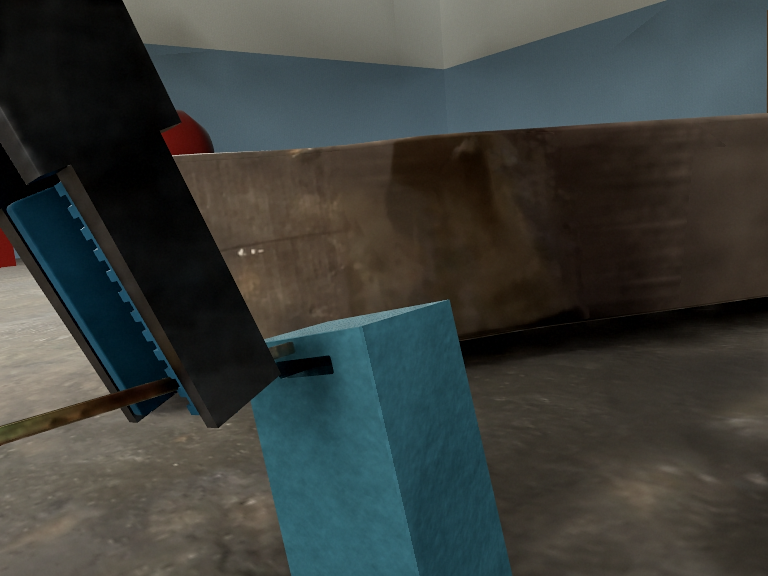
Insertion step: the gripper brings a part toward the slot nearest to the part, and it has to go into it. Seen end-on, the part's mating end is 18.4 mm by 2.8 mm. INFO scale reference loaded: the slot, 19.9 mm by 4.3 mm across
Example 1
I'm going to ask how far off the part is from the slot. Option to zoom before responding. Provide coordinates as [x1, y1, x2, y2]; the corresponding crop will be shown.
[0, 126, 450, 576]
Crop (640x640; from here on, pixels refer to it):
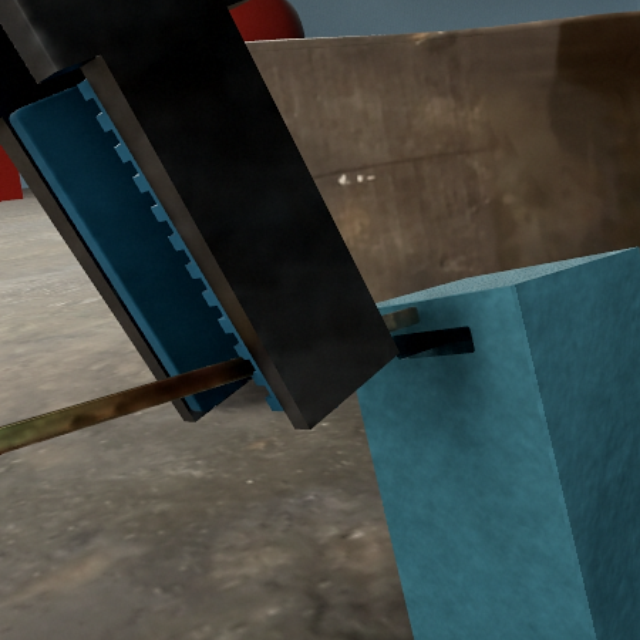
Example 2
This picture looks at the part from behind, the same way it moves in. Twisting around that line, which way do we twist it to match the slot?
Clockwise.
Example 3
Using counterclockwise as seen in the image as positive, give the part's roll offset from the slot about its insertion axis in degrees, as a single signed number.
6
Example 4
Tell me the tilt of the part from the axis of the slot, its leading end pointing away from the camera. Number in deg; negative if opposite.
-1
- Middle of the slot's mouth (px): [432, 343]
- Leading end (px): [412, 316]
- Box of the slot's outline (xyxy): [392, 325, 475, 360]
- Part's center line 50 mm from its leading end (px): [95, 412]
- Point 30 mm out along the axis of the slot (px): [272, 398]
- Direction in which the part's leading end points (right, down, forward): [0.66, -0.16, 0.74]
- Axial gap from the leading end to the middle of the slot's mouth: 0.0026 m
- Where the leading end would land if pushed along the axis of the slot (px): [424, 312]
